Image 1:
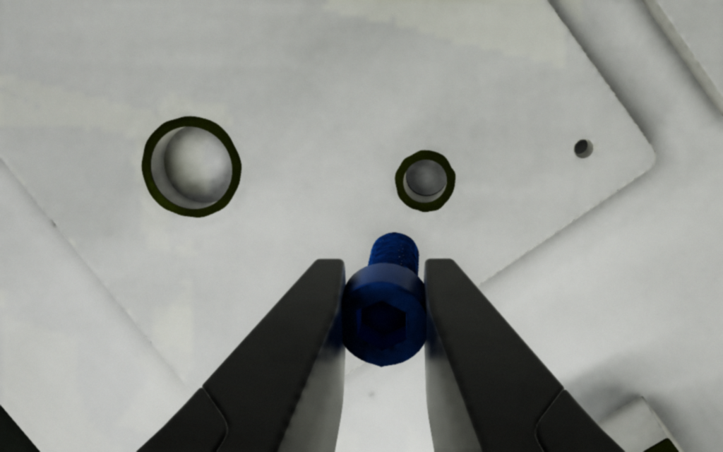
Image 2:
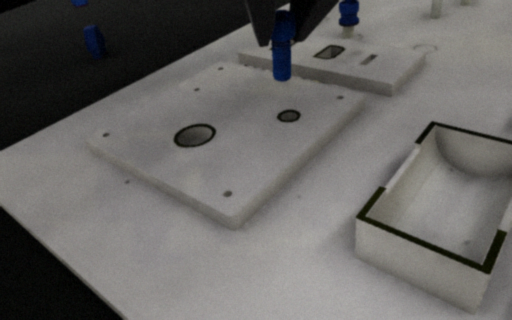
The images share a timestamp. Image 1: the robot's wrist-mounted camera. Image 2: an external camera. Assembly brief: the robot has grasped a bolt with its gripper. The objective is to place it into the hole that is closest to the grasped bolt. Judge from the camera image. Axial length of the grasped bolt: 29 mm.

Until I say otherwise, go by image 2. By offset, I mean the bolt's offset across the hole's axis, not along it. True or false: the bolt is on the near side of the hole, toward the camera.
True
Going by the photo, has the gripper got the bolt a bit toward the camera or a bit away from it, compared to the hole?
A bit toward the camera, 9.2 mm.
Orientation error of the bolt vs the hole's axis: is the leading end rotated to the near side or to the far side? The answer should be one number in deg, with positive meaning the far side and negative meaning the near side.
6
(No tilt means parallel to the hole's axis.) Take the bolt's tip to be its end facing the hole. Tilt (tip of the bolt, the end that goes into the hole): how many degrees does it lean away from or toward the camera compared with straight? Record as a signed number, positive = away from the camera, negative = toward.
6°
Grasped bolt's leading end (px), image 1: (395, 253)
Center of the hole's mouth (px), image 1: (425, 181)
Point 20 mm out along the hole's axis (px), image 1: (420, 198)
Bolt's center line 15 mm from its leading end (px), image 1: (389, 287)
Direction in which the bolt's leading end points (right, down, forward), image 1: [0.10, -0.32, 0.94]
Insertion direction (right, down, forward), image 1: [0.12, -0.21, 0.97]
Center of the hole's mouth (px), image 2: (288, 115)
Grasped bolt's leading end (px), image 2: (282, 76)
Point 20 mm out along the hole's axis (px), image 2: (286, 80)
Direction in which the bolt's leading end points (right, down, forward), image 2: [0.08, 0.73, 0.68]
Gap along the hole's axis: 26.5 mm
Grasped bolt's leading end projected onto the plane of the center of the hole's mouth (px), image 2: (286, 125)
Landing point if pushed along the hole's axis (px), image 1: (405, 222)
